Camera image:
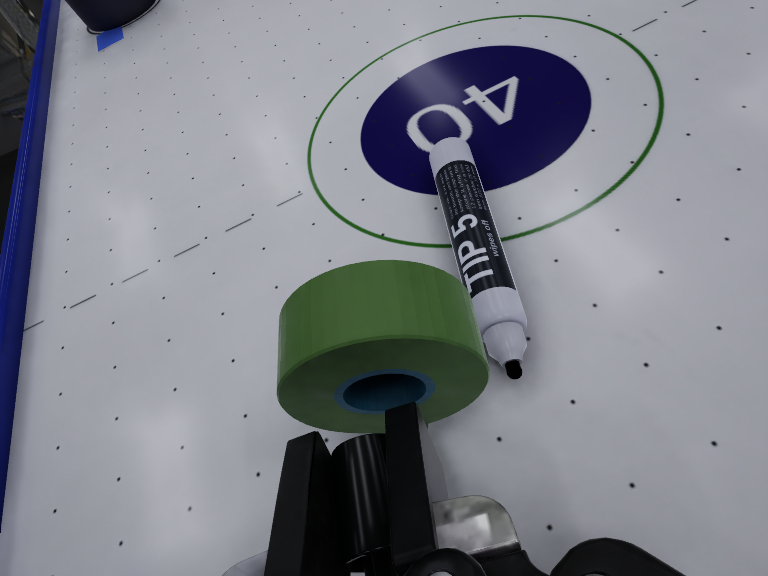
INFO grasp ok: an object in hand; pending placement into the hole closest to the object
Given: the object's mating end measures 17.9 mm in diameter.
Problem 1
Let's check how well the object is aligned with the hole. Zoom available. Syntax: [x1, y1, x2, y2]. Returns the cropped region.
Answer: [210, 226, 560, 576]
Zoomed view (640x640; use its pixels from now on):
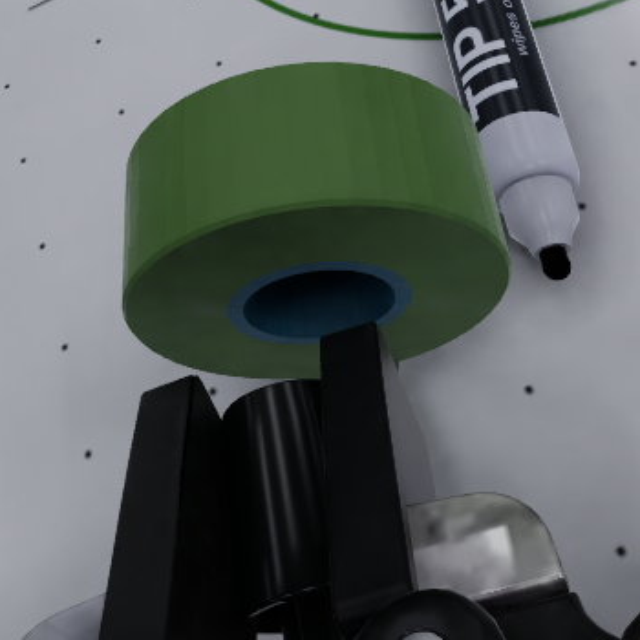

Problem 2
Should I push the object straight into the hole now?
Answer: No. Tilt the object's tail end 5° left and 3° away from the camera, pivoting on its leading end. Move the object 5.5 mm right. Then push it straight in.

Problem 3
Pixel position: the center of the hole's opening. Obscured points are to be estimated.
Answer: x=319, y=306

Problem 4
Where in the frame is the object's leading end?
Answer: x=285, y=406

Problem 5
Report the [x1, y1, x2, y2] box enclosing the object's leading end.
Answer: [221, 377, 349, 434]

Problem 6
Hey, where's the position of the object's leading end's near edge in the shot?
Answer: x=281, y=379

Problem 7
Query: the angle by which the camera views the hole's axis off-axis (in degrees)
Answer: 65°

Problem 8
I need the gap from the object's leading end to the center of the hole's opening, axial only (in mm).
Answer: 13.0 mm

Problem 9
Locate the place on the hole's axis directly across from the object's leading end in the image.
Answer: x=330, y=402

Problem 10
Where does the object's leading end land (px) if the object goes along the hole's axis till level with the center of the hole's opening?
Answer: x=278, y=309
